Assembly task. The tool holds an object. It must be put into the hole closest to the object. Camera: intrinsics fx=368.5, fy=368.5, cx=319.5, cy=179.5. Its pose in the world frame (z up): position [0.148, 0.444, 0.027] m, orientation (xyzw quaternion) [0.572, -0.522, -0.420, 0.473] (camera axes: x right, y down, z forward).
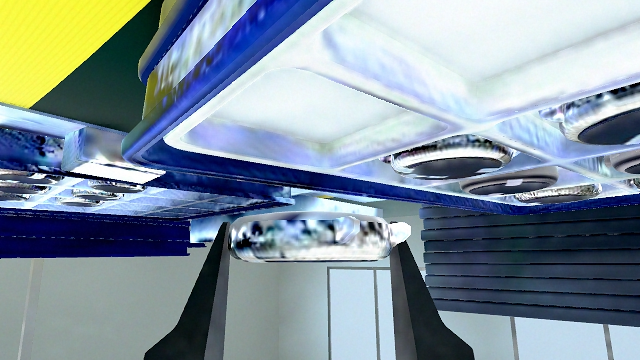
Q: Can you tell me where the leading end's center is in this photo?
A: (311, 216)
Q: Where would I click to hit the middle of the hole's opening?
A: (312, 135)
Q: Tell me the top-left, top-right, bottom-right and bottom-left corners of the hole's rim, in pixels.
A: (175, 141), (280, 63), (459, 129), (326, 168)
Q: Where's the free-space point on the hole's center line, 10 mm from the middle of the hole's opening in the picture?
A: (312, 168)
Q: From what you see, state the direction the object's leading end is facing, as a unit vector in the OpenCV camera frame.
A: [0.00, -0.98, 0.21]
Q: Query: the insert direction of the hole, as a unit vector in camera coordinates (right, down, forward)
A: [-0.01, -0.98, 0.20]
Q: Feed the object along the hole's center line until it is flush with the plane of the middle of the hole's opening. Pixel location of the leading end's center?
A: (310, 138)
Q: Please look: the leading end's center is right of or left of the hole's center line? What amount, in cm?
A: 0.05 cm left
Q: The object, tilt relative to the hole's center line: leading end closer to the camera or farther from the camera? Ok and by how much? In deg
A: 0.3° farther
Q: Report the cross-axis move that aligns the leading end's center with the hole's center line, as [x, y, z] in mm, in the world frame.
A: [2.5, -0.3, 0.0]
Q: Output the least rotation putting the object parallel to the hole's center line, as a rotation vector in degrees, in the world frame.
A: [1, 0, 0]
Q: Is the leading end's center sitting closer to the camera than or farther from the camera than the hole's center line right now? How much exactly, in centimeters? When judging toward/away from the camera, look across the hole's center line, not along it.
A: 0.24 cm farther
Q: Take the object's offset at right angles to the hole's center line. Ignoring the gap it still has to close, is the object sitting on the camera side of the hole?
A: No
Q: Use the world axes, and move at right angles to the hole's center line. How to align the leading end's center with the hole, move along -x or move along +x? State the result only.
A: +x
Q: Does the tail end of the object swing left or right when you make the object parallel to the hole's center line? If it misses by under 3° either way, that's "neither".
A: neither
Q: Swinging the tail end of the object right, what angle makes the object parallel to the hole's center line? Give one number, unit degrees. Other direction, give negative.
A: 0.5
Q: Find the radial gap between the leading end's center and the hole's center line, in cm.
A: 0.25
